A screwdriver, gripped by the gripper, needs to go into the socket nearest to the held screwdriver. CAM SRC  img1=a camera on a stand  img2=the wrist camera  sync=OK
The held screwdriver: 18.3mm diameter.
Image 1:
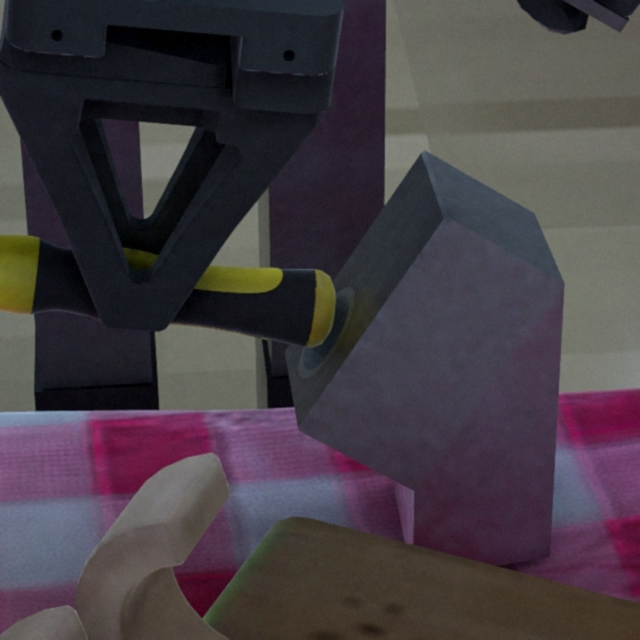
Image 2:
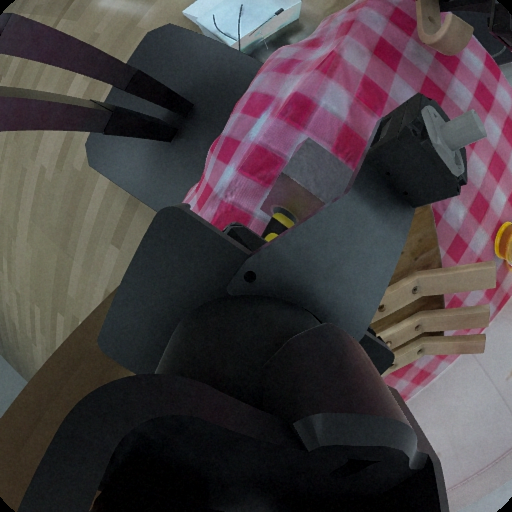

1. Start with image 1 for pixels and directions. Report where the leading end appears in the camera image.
(331, 310)

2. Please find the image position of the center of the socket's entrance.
(326, 332)

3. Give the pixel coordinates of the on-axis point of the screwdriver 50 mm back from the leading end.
(118, 285)

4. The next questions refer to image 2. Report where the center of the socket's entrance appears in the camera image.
(284, 216)

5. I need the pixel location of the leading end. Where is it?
(287, 217)

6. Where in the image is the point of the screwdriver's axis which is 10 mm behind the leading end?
(278, 229)

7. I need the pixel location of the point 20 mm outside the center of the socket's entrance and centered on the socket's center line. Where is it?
(269, 238)

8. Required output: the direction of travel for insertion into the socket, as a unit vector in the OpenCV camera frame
[0.55, -0.80, 0.23]

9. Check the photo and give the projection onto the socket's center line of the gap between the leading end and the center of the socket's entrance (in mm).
2.6 mm

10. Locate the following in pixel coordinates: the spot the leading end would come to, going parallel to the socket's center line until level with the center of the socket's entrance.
(289, 215)

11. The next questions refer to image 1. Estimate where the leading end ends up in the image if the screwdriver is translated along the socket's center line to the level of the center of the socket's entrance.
(340, 316)

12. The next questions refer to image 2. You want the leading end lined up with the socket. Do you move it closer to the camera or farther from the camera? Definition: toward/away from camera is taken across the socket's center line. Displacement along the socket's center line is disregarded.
Farther

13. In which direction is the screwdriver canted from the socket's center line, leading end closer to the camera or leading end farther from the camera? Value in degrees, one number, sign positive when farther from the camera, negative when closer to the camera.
-23

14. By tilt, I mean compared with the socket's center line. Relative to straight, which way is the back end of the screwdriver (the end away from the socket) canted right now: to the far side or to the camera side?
Far side

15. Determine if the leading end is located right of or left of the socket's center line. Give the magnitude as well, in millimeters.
Right, 2.3 mm

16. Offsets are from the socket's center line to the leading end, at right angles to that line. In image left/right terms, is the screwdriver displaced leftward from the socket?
No

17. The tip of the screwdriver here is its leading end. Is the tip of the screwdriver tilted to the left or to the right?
The tip is tilted to the right.

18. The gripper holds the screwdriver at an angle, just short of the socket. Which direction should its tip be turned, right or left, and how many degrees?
Left, 2 degrees

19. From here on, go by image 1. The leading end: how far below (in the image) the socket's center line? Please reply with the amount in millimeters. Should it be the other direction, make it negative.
-5.0
